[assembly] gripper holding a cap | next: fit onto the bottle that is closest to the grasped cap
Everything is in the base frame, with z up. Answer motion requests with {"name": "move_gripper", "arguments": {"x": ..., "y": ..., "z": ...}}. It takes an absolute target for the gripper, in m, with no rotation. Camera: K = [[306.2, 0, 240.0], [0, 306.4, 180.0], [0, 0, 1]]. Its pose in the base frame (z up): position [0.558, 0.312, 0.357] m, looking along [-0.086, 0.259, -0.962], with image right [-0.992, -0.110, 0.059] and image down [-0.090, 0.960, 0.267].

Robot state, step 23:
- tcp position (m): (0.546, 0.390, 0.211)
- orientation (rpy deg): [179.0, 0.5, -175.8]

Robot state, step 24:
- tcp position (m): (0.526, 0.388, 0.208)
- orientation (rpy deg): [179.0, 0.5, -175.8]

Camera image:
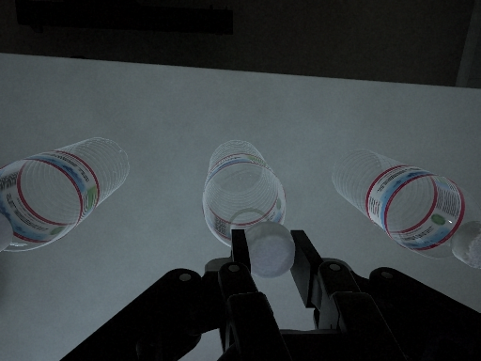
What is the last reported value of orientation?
[179.0, 0.5, -175.8]

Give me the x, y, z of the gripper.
(0.526, 0.388, 0.208)
